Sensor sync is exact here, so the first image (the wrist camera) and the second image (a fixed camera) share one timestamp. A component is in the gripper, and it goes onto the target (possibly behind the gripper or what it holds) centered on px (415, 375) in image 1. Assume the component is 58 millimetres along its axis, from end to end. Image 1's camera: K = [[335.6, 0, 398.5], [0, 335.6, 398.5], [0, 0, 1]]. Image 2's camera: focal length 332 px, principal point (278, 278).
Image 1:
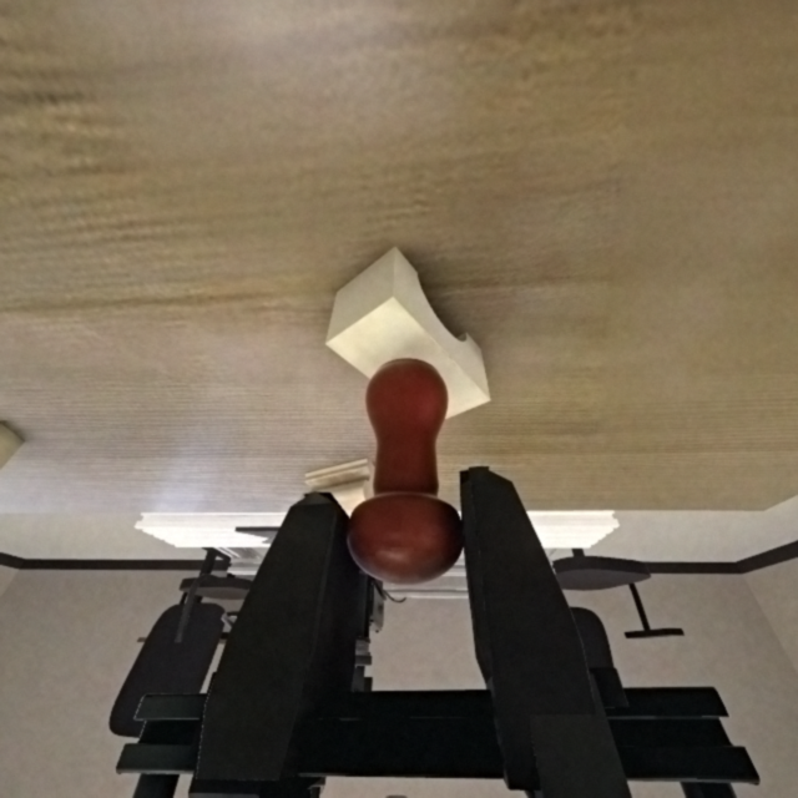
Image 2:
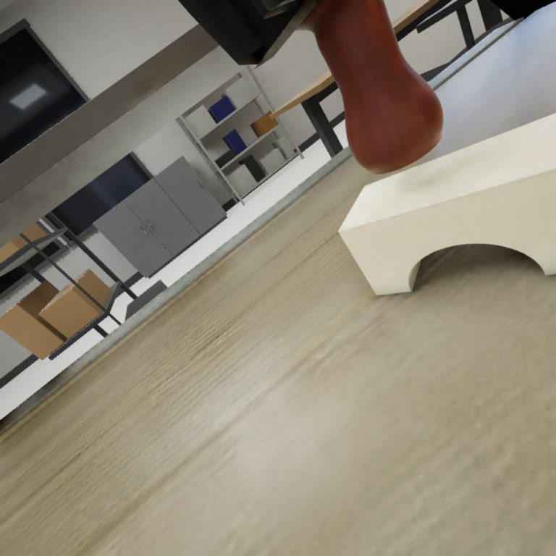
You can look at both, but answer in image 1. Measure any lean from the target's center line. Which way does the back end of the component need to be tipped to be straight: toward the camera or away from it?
The back end needs to be tipped toward the camera.
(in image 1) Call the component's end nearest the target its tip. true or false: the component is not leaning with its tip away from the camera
true
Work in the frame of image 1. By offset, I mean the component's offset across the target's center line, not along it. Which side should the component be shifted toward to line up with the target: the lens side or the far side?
the far side
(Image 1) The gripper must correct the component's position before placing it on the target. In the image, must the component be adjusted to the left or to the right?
To the right
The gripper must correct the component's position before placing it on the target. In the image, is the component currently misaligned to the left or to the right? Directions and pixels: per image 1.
To the left
